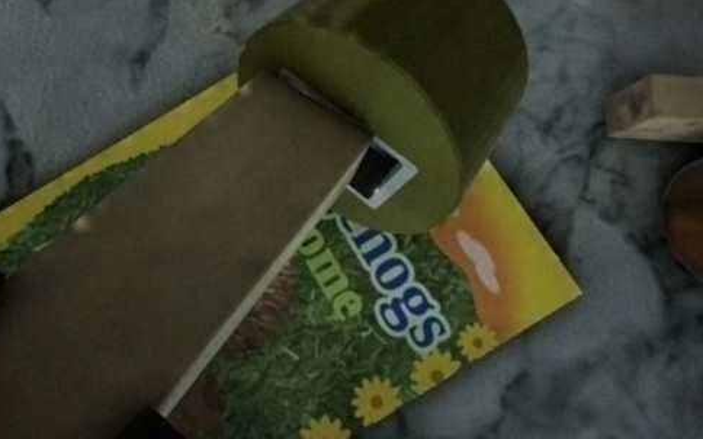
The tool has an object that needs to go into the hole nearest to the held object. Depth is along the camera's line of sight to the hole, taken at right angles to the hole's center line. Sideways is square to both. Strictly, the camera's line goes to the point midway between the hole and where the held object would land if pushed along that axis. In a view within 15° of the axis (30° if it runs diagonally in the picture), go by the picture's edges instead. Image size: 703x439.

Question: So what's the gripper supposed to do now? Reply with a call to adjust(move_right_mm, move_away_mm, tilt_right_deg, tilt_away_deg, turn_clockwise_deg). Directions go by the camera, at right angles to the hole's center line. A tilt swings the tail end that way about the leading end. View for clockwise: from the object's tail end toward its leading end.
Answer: adjust(5.6, 0.9, -2, 5, 6)
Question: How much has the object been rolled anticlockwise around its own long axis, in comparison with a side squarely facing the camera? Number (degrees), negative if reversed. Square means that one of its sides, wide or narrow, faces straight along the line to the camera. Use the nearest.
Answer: 16
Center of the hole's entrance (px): [332, 142]
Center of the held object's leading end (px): [309, 125]
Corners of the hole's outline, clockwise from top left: [290, 76], [404, 165], [368, 200], [275, 124]
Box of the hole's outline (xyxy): [275, 76, 404, 200]
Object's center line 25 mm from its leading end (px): [228, 214]
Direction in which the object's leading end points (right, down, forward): [0.56, -0.62, 0.55]
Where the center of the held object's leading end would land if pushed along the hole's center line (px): [313, 121]
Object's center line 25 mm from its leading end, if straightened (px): [221, 214]
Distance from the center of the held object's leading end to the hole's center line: 5.6 mm
